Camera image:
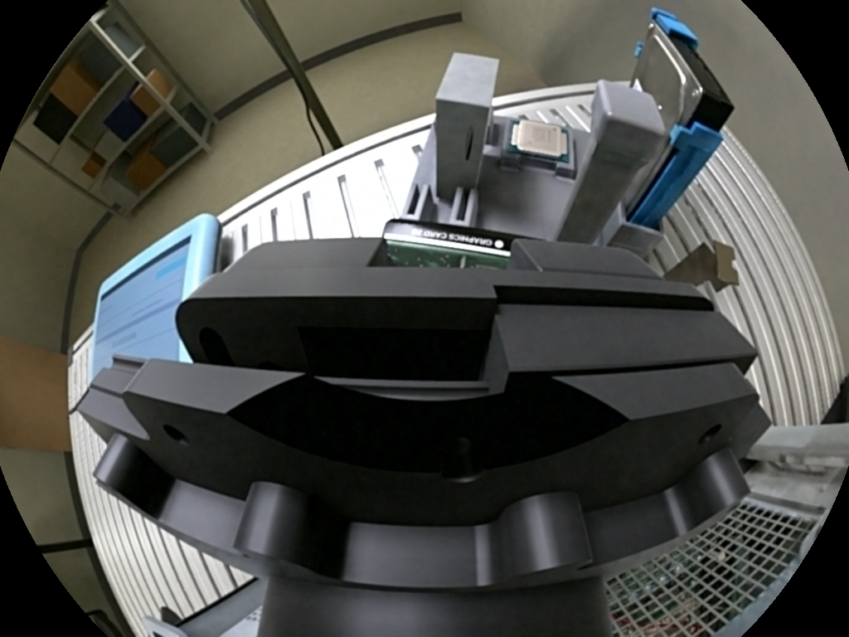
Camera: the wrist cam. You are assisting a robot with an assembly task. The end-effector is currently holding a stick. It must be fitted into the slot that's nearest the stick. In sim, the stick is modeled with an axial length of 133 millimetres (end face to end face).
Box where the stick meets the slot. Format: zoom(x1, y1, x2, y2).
zoom(370, 40, 640, 310)
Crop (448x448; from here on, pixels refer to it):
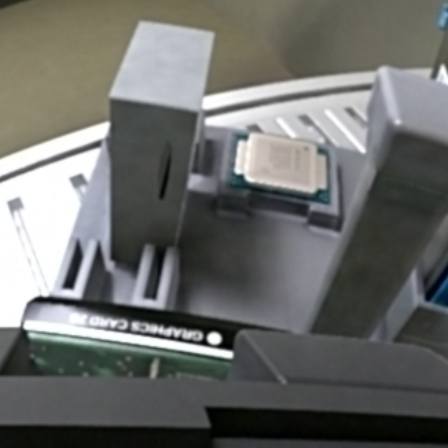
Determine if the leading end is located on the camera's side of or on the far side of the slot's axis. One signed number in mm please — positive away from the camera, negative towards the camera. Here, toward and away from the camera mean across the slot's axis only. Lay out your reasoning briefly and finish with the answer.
Leading end at (153, 374), slot at (163, 172)
Gap along the axis ≈ 81.9 mm
Pushed straight in, it lands at (190, 190)
Its miss has a component of 12.1 px away from the camera
Scale that way ≈ 1.75 px/mm
Offset = 12.1 / 1.75 = 6.9 mm
So: 6.9
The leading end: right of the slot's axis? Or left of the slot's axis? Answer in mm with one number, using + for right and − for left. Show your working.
Leading end at (153, 374), slot at (163, 172)
Gap along the axis ≈ 81.9 mm
Pushed straight in, it lands at (190, 190)
Its miss has a component of 30.5 px right
Scale that way ≈ 2.61 px/mm
Offset = 30.5 / 2.61 = 11.7 mm
So: 11.7
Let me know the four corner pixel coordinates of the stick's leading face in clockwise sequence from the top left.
(155, 353), (160, 354), (151, 393), (147, 392)
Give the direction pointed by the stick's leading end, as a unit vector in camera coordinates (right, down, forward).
[0.23, -0.95, 0.22]
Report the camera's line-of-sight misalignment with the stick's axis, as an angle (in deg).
66°
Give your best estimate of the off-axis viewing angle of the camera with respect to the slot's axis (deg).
44°
